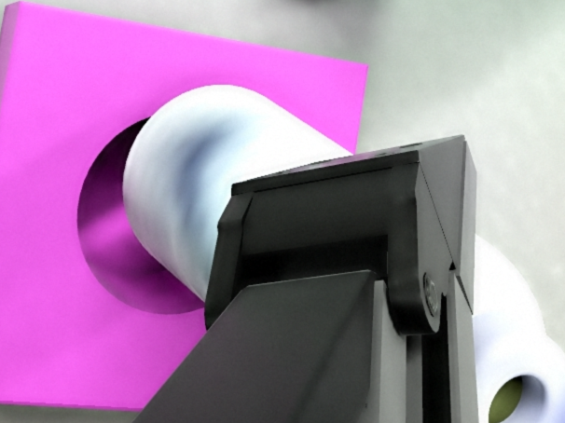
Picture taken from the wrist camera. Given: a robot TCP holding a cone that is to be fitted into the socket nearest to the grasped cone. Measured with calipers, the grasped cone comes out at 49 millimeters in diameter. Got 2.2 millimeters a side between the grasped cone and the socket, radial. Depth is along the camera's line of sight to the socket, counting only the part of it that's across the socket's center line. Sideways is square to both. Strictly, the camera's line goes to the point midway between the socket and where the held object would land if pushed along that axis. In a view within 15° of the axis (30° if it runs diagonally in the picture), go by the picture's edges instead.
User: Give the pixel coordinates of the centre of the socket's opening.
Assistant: (176, 212)

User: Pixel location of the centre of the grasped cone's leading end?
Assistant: (211, 176)

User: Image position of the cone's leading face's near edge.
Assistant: (137, 131)

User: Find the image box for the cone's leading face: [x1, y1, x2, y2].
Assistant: [121, 84, 295, 267]

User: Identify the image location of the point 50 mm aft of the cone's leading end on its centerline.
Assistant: (300, 244)

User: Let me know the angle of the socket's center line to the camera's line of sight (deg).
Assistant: 19.5°

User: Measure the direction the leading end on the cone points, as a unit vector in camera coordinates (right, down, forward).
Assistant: [-0.34, -0.09, 0.94]

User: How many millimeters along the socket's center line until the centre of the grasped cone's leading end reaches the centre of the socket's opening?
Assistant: 9.7 mm

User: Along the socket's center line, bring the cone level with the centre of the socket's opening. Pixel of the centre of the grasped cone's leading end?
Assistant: (200, 170)

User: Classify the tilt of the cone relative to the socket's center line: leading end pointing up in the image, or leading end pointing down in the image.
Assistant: Up

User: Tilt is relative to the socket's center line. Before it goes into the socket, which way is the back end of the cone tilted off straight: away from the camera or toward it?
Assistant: The back end is tilted 6.6° away from the camera.

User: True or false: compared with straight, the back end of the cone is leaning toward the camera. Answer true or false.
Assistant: false

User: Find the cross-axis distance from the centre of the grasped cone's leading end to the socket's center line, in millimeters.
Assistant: 12.6 mm
